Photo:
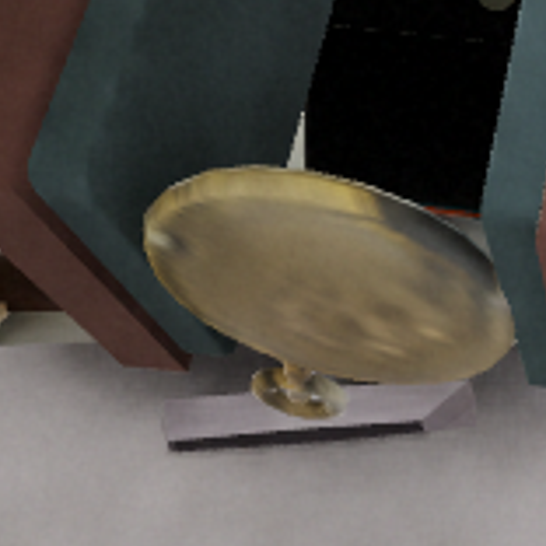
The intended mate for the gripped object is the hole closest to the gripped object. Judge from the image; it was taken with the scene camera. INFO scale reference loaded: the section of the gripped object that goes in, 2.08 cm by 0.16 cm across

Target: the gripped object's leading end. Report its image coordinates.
[295, 410]
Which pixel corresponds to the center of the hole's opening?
[328, 414]
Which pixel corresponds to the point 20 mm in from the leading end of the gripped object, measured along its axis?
[335, 298]
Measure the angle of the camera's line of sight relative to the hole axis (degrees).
12
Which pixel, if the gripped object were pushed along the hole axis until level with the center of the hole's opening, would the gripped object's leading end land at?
[294, 411]
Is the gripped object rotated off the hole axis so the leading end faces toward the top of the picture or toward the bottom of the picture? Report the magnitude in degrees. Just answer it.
9° down
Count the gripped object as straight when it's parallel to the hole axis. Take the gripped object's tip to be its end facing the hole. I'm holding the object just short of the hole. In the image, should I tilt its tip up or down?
Up
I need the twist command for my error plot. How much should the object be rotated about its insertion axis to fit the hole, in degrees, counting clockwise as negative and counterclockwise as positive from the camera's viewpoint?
20°
